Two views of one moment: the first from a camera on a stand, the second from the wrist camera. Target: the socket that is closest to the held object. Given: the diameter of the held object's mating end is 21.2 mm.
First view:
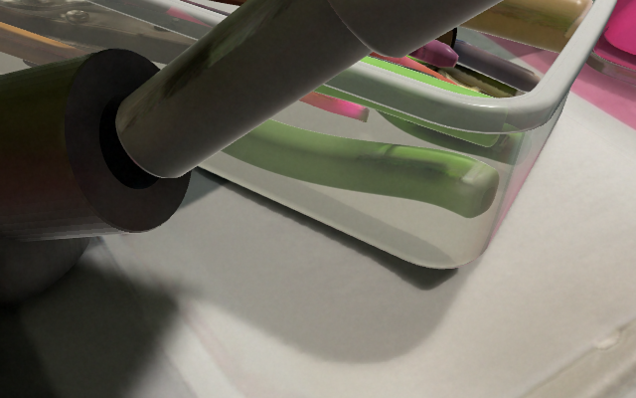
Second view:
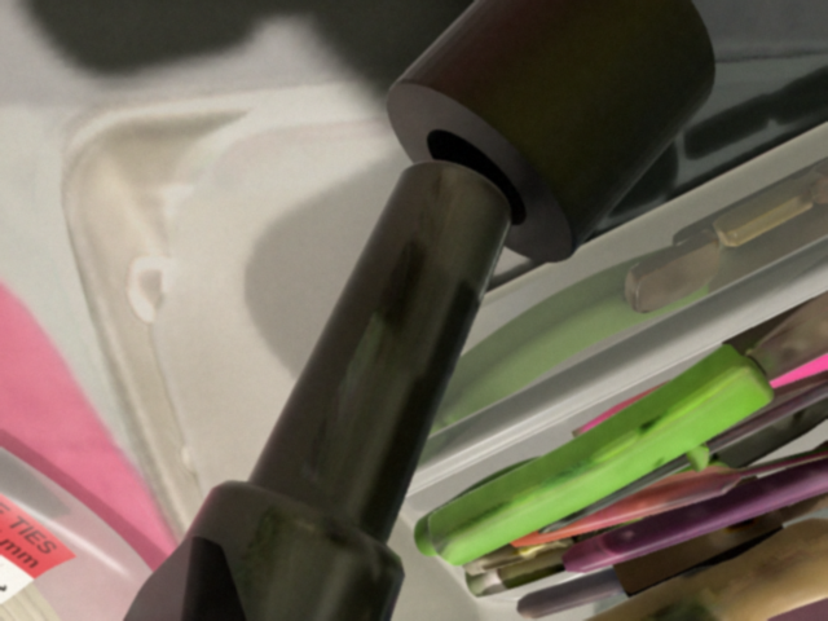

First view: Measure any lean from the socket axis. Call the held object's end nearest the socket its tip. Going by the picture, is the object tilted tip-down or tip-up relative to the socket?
tip-down
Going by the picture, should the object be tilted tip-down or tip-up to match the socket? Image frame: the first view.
tip-up
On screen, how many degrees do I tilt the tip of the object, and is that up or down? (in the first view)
22°, up
